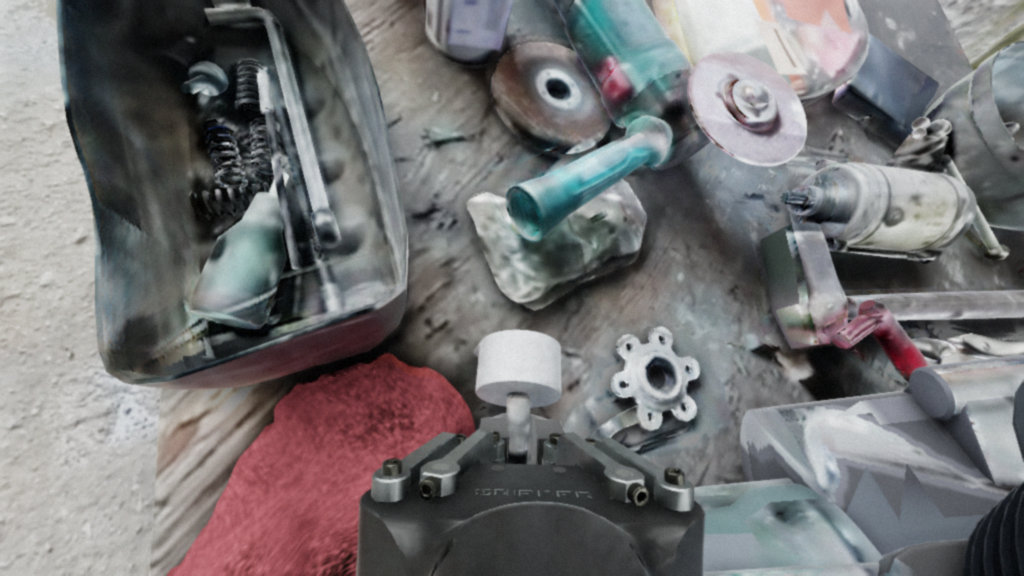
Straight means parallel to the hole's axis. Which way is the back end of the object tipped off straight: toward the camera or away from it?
The back end is tipped away from the camera.
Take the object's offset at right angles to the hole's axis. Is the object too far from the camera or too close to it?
Too close to the camera, by 4.8 mm.
